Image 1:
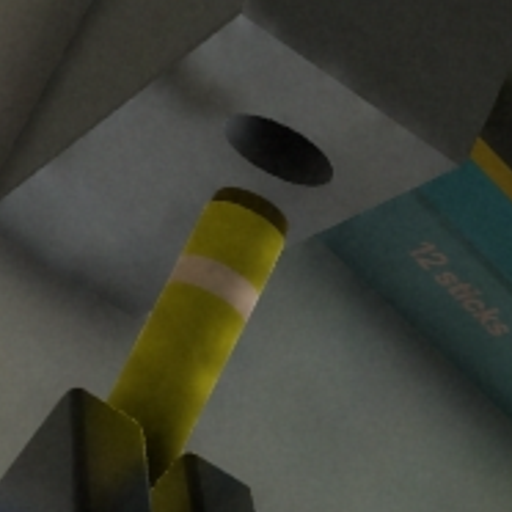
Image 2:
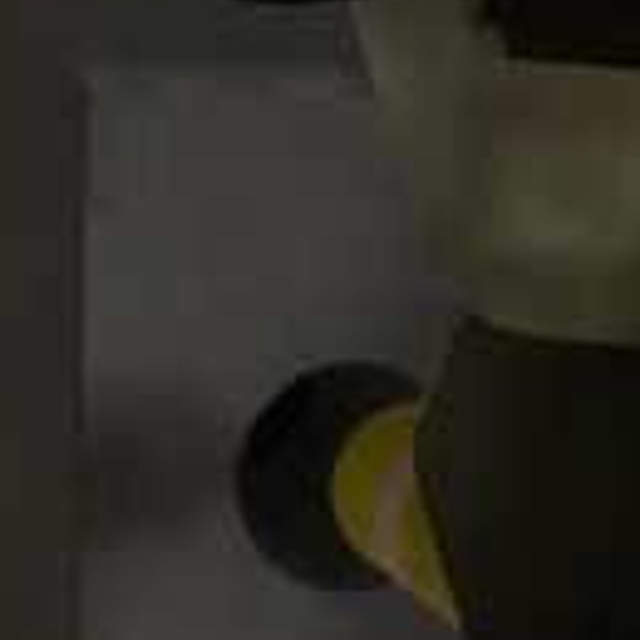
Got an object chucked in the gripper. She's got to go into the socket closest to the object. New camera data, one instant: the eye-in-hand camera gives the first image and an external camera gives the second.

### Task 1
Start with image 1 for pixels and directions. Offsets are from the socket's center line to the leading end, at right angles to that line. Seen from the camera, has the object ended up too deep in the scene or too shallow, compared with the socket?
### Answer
Too shallow
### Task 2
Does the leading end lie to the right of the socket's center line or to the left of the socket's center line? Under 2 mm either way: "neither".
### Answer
neither
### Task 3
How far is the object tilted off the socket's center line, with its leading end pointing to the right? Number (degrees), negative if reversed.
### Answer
0
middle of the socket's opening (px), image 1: [277, 150]
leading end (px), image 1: [253, 208]
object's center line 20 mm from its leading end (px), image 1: [158, 397]
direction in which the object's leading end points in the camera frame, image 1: [0.41, -0.88, 0.25]
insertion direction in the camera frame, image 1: [0.41, -0.88, 0.25]
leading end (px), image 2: [402, 476]
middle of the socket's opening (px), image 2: [352, 478]
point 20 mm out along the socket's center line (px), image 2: [507, 591]
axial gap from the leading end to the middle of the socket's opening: 7 mm
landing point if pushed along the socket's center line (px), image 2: [351, 440]
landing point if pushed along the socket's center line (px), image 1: [285, 145]
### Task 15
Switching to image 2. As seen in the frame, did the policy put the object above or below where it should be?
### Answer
Above
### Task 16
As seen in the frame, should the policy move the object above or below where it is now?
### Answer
Below
